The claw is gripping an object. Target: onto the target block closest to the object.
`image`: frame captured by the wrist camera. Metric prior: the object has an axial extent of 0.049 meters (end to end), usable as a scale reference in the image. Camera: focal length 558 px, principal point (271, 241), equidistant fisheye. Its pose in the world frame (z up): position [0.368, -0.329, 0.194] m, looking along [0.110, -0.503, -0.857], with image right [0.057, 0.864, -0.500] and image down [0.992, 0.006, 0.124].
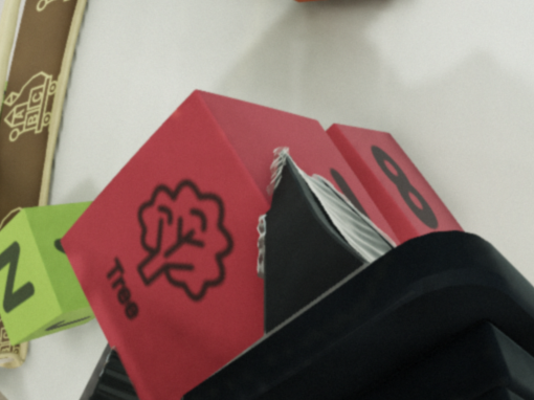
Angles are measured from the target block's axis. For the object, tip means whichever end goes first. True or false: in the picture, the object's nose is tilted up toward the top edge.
False
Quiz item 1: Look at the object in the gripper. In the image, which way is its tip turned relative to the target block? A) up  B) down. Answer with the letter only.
B
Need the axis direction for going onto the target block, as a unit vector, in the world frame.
[0.00, 0.00, -1.00]
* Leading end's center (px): (298, 253)
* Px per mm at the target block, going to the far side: 3.2
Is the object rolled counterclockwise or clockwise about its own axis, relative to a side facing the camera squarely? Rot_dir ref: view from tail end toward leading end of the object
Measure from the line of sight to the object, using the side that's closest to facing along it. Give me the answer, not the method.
Counterclockwise
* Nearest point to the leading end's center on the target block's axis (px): (299, 254)
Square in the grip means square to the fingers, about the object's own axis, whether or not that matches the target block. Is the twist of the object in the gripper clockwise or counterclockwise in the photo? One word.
clockwise
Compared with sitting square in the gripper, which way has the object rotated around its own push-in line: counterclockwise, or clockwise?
It has rotated clockwise, by 2 degrees.
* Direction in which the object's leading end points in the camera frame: [0.51, -0.07, 0.85]
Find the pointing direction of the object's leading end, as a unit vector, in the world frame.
[0.05, 0.01, -1.00]
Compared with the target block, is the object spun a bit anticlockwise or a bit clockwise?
clockwise
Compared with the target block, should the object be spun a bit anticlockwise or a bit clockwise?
anticlockwise
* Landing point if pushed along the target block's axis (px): (321, 246)
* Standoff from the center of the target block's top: 14.4 mm
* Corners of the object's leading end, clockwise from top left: (194, 228), (317, 119), (427, 284), (280, 377)
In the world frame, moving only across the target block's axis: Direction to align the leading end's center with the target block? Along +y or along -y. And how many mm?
0.3 mm +y
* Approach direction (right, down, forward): [0.50, -0.12, 0.86]
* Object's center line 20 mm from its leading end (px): (257, 261)
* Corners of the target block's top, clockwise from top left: (220, 228), (333, 121), (445, 268), (311, 362)
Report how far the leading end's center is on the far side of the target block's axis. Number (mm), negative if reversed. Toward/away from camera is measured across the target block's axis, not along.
0.3
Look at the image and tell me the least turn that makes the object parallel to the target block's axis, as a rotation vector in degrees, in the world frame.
[-1, 3, 0]
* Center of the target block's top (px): (323, 246)
